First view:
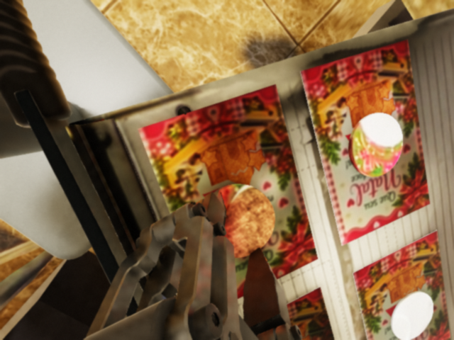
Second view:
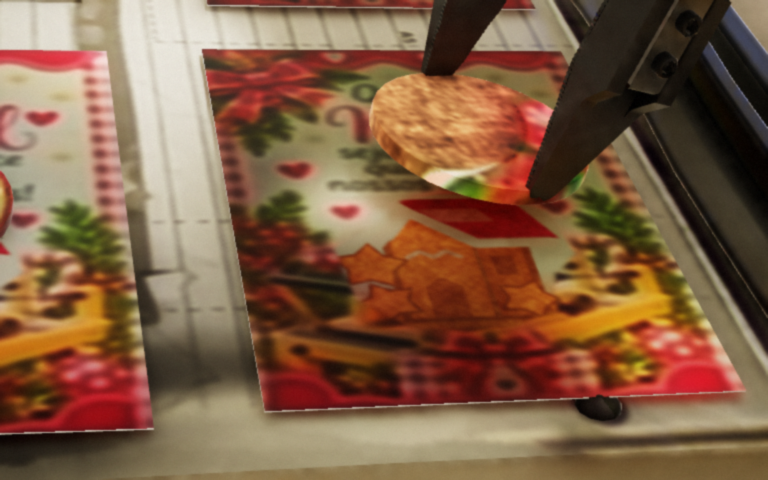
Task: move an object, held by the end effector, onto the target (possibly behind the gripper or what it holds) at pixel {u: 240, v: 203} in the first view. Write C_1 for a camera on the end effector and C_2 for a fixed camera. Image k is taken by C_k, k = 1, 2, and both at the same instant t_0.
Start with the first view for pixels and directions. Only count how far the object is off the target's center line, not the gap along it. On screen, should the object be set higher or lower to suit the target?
higher
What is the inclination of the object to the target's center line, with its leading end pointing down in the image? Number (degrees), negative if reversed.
-3
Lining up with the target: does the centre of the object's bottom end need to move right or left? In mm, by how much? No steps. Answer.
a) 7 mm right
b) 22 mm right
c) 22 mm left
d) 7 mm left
a
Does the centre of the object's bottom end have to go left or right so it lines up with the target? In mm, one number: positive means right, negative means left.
7
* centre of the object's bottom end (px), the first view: (236, 220)
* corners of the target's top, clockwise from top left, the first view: (136, 126), (276, 84), (318, 261), (208, 314)
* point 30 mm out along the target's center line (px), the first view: (255, 216)
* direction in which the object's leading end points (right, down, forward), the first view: [-0.13, -0.20, 0.97]
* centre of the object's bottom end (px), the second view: (477, 143)
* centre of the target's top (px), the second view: (439, 198)
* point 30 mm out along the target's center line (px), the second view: (456, 86)
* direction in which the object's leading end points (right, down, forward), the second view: [-0.24, 0.82, 0.52]
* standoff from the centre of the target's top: 11 mm
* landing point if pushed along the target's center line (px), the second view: (470, 184)
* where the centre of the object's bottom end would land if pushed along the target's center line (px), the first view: (232, 215)
